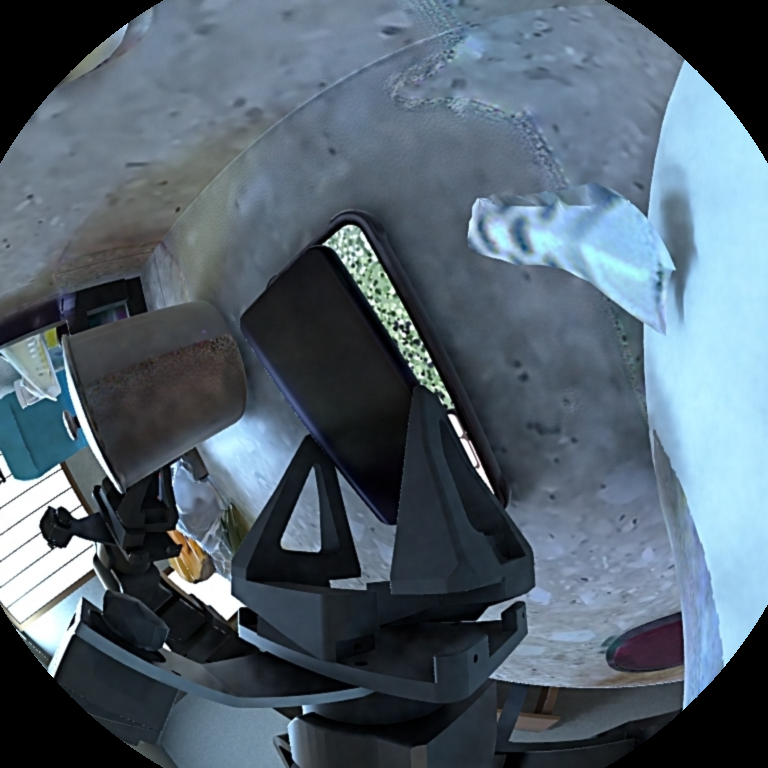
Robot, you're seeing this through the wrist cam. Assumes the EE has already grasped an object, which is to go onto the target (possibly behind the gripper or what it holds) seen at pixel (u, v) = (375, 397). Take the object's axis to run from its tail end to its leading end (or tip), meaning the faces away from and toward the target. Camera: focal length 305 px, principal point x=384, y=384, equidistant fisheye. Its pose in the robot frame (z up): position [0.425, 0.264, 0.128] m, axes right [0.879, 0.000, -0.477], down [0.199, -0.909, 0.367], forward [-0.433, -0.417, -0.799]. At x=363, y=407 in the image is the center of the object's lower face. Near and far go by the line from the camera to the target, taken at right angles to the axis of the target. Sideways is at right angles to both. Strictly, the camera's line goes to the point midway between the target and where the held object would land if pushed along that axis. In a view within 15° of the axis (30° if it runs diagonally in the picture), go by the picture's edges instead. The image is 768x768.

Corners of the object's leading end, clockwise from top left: x=245, y=317, x=328, y=238, x=488, y=496, x=388, y=517
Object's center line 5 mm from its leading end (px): x=359, y=412
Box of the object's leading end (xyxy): [245, 238, 488, 517]
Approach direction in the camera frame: [0.48, -0.37, 0.80]
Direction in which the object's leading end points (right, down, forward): [0.34, -0.42, 0.84]
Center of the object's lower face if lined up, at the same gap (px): x=364, y=406
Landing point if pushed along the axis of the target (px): x=375, y=397
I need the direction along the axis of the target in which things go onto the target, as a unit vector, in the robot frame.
[0.00, 0.00, -1.00]
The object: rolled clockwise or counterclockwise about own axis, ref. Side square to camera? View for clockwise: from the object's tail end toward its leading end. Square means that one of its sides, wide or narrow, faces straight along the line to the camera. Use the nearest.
Clockwise
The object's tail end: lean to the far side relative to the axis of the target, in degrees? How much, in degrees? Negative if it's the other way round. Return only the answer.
-4.6
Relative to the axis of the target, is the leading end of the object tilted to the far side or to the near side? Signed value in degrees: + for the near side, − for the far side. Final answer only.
-4.6
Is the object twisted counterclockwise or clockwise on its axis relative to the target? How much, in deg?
1.5 degrees counterclockwise
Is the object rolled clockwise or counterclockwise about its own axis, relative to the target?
Counterclockwise
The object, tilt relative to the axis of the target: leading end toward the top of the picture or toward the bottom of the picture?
Up
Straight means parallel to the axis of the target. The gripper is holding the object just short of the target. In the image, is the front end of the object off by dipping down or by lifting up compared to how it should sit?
up
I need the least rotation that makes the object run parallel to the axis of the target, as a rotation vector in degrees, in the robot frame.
[-2, -9, 0]
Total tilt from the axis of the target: 8.8 degrees
